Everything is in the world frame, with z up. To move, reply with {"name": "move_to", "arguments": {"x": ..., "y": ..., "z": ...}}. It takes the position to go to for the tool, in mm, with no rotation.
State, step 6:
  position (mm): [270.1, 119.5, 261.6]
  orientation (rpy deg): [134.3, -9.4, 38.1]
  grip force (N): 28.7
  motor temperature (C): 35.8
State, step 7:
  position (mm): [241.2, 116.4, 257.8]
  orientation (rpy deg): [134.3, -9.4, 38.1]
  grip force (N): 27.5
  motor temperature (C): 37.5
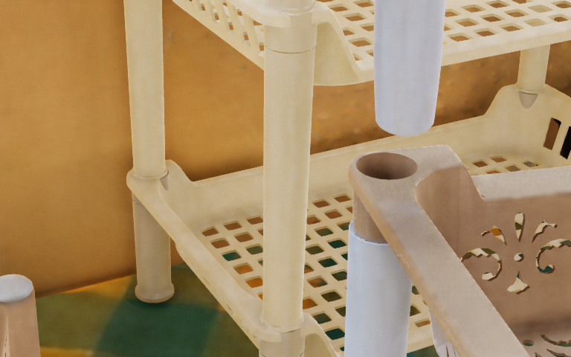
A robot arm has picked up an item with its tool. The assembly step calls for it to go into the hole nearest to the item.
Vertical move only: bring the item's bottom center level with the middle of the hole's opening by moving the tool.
{"name": "move_to", "arguments": {"x": 241.2, "y": 116.4, "z": 244.6}}

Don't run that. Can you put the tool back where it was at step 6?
{"name": "move_to", "arguments": {"x": 270.1, "y": 119.5, "z": 261.6}}
